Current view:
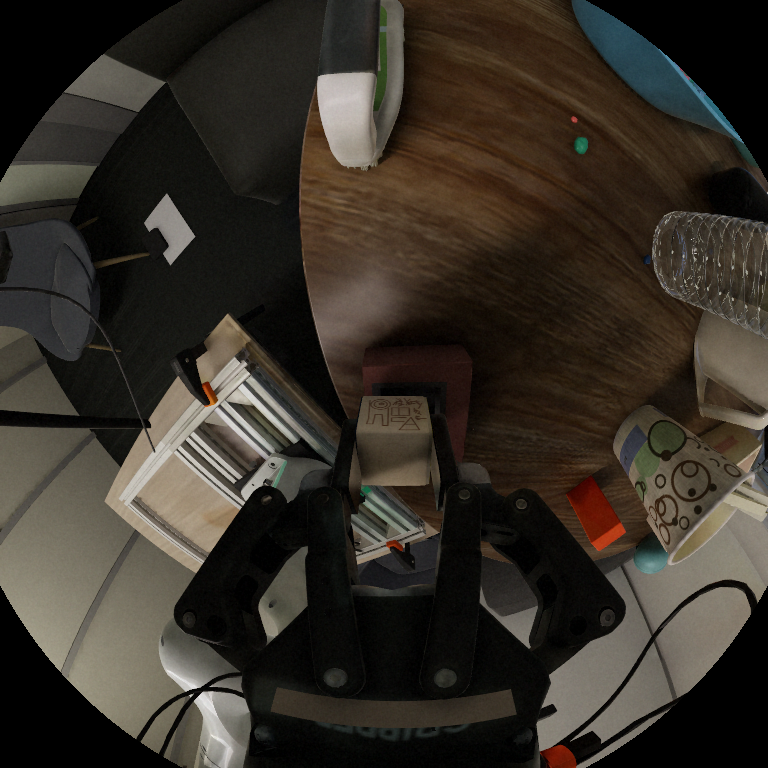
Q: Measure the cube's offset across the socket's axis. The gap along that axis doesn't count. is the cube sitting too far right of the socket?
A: no
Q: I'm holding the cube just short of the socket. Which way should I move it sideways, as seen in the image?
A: Right.
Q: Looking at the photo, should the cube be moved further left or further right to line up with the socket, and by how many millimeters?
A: Further right, 8.2 mm
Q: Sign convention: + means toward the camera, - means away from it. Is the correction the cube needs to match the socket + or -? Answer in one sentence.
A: The correction is -.
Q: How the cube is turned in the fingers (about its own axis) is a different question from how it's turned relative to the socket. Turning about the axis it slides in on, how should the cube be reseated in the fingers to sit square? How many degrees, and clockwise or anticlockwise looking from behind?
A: 2 degrees anticlockwise
